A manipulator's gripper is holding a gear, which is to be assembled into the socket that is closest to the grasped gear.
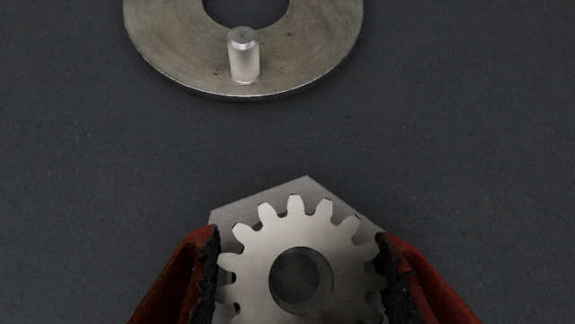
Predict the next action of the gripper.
Swing the gear's upper end 8° up in the image, pivoting on its bottom. Then slide it straight in.
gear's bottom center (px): (294, 277)
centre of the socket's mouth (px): (295, 277)
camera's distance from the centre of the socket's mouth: 12.0 cm
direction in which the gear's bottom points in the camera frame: [-0.04, 0.29, 0.96]
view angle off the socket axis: 8°
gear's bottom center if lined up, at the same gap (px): (296, 276)
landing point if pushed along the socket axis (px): (294, 279)
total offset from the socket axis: 1 mm
